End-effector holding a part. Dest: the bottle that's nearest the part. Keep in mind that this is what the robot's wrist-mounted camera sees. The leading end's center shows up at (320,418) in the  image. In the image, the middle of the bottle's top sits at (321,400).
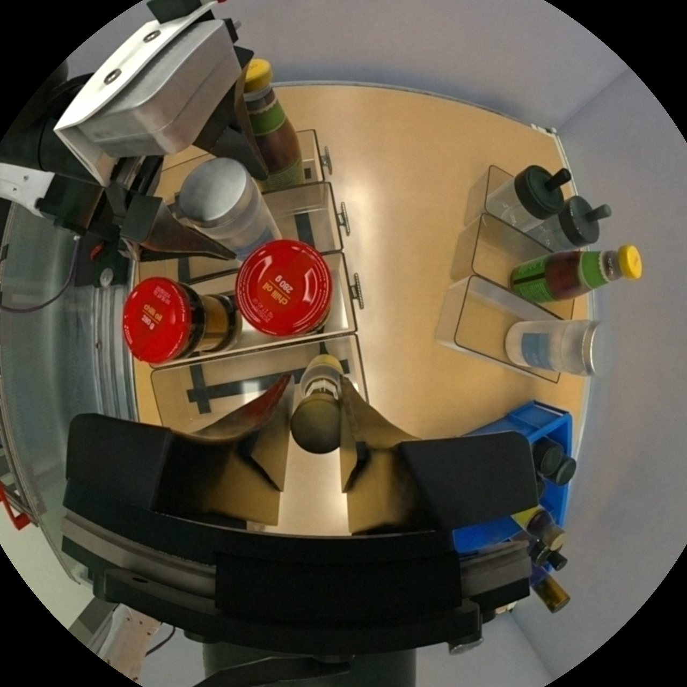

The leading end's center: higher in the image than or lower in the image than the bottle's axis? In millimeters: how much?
2 mm lower
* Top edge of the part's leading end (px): (320,393)
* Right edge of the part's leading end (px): (346,418)
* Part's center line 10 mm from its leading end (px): (319,423)
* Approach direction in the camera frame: [-0.05, -0.04, 1.00]
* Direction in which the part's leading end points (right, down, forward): [-0.05, 0.03, 1.00]
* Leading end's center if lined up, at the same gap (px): (320,415)
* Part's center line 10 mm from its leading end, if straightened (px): (319,424)
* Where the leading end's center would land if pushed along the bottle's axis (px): (321,403)
